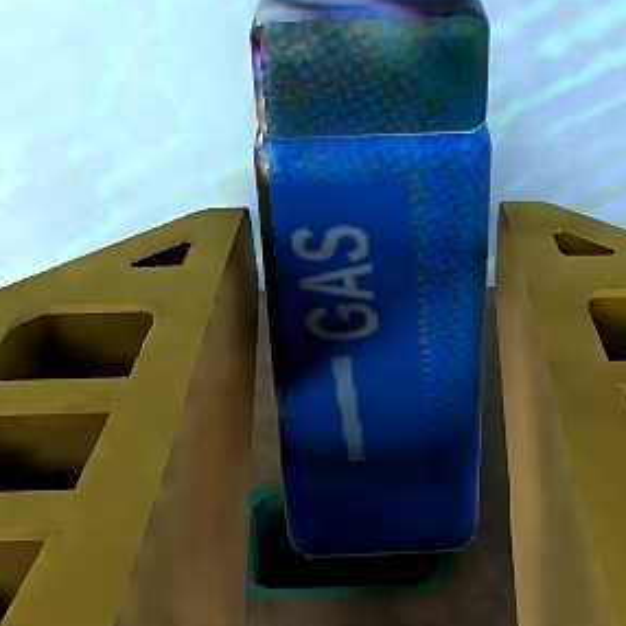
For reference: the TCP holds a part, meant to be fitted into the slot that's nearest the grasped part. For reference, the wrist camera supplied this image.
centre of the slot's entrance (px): [342, 537]
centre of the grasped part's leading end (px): [382, 524]
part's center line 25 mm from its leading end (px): [378, 363]
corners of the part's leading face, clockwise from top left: [295, 492], [465, 485], [475, 559], [290, 567]
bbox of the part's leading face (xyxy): [290, 485, 475, 567]
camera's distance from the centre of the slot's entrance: 12.4 cm
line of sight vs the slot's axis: 30°
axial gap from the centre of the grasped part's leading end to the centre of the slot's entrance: 0.0028 m
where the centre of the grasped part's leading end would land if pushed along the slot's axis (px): [382, 538]
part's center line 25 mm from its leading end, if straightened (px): [382, 383]

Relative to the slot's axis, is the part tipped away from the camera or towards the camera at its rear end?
away

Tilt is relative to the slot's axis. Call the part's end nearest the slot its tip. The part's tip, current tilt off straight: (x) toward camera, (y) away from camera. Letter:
x

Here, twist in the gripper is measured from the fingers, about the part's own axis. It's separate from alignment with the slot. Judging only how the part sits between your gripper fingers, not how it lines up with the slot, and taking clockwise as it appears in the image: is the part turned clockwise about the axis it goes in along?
No

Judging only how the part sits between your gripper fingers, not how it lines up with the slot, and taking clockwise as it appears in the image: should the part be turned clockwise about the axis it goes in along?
Yes

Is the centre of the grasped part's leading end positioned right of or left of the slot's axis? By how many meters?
0.0047 m right

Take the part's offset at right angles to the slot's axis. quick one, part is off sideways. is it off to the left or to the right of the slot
to the right

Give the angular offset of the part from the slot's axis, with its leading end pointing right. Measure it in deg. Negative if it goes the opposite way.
1
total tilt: 6°
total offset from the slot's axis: 0.0047 m
